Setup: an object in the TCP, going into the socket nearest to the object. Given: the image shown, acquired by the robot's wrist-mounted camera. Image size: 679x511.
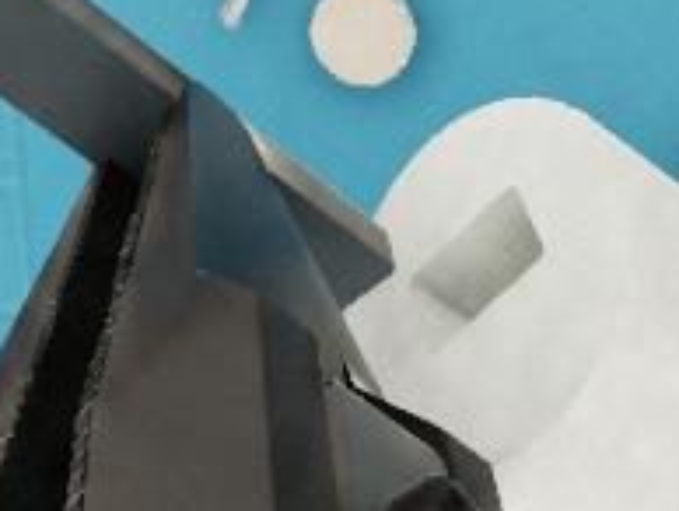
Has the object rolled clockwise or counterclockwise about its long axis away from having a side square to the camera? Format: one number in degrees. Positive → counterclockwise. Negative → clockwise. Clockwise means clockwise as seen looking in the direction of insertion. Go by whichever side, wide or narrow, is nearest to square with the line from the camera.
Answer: -33.7

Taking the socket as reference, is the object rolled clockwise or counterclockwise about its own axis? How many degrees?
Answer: clockwise, 3.8°

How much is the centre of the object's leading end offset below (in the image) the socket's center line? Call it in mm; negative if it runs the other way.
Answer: 6.7

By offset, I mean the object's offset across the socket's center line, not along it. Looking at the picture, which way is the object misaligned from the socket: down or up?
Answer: Down

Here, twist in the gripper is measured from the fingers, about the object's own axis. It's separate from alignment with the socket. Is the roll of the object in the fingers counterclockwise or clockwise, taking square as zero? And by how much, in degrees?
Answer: clockwise, 0.7°

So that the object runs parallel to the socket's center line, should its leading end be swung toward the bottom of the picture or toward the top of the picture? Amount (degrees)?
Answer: up, 4.2°

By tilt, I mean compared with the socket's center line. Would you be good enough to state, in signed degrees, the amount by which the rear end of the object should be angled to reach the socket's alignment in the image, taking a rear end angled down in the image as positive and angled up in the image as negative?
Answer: +4.2°

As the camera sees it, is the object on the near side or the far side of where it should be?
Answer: the far side

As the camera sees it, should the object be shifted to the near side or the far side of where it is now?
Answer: the near side

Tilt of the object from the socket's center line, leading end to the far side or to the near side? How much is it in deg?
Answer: far side, 3.5°

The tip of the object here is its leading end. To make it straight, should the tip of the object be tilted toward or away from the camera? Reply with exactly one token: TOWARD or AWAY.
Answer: TOWARD
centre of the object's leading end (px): (356, 282)
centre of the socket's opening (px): (472, 267)
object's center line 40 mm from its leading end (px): (32, 40)
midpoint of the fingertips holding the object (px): (173, 111)
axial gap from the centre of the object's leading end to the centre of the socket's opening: 7.4 mm
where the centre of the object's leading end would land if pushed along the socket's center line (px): (412, 316)
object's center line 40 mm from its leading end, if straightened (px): (3, 66)
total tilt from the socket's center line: 5.4°
